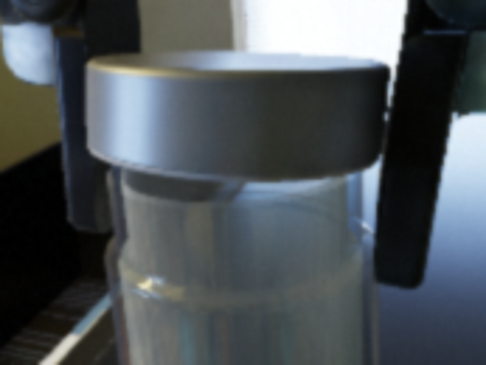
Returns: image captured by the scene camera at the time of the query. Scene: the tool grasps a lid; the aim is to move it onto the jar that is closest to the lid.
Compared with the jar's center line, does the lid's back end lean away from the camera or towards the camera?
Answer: Away
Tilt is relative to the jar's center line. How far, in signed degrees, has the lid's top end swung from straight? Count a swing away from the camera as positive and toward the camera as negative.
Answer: +4°
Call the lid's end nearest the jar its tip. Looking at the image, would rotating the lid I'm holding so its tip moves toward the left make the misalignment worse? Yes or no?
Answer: Yes
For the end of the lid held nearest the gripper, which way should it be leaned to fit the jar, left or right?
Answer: left
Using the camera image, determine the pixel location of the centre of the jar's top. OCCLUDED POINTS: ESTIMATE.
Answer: (233, 231)
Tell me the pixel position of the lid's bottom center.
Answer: (227, 146)
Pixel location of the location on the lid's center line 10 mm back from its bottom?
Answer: (230, 83)
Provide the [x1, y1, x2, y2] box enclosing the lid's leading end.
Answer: [87, 123, 380, 183]
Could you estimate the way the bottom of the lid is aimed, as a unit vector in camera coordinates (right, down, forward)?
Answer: [0.00, 0.97, 0.26]
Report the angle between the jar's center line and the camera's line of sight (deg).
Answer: 66
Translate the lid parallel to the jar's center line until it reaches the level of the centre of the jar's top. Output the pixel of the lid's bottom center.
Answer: (233, 230)
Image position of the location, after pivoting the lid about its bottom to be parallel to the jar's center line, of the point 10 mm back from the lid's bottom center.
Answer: (222, 84)
